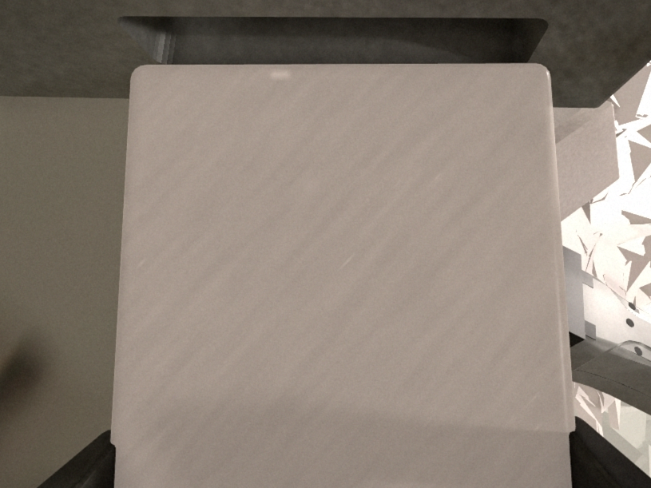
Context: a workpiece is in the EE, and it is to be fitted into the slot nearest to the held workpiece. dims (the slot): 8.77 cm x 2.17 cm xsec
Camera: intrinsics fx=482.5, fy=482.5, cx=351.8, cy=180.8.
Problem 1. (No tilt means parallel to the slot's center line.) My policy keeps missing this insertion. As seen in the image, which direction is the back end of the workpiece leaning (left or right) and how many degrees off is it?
Right, 4.0 degrees

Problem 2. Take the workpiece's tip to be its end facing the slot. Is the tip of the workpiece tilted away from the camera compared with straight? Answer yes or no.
no

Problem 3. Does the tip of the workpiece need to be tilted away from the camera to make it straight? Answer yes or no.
yes

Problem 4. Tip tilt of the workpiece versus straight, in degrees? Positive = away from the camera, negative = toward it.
-4.6°

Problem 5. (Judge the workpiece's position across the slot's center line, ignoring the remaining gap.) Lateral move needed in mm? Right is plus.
-3.2 mm

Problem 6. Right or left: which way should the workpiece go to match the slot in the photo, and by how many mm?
Left, 3.2 mm

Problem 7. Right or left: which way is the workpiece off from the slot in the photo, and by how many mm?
Right, 3.2 mm

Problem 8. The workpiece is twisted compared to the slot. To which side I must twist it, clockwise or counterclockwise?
Counterclockwise

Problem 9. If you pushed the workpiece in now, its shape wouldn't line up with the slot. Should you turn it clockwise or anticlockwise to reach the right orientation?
Turn it anticlockwise.
